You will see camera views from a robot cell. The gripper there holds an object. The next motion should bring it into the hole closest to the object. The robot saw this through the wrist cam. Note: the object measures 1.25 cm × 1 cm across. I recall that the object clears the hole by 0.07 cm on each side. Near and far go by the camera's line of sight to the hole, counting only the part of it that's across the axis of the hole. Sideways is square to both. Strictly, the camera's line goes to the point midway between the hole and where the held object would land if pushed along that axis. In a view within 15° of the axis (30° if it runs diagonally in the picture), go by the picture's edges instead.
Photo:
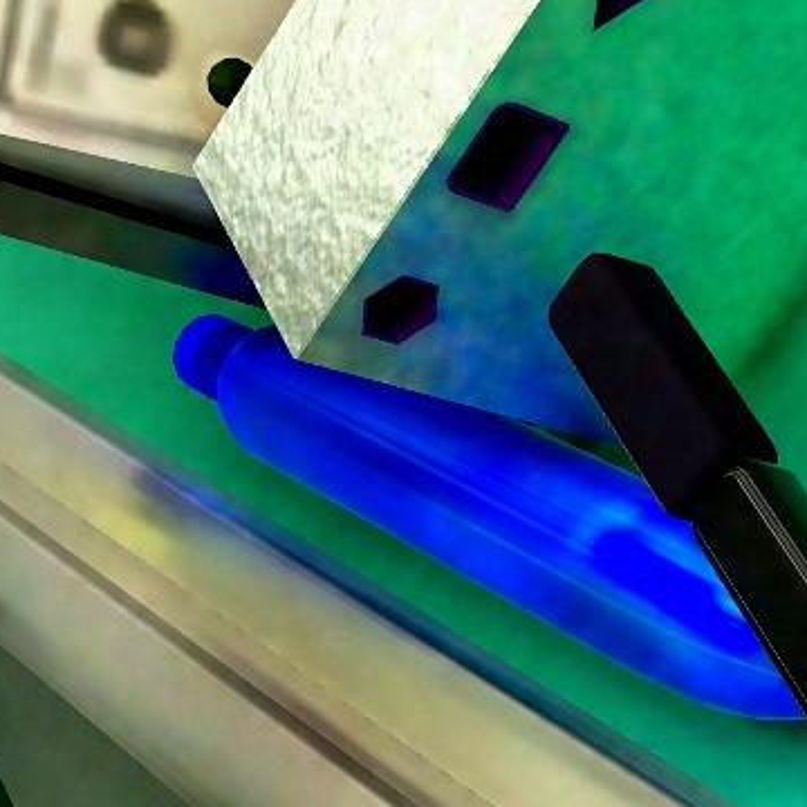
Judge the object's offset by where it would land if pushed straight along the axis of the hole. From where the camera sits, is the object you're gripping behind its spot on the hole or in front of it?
In front
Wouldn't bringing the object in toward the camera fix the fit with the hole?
No
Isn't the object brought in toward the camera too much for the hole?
Yes
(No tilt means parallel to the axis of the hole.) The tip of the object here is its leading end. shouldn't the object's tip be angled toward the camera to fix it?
no
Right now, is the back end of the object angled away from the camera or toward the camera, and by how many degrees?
Away from the camera, 2 degrees
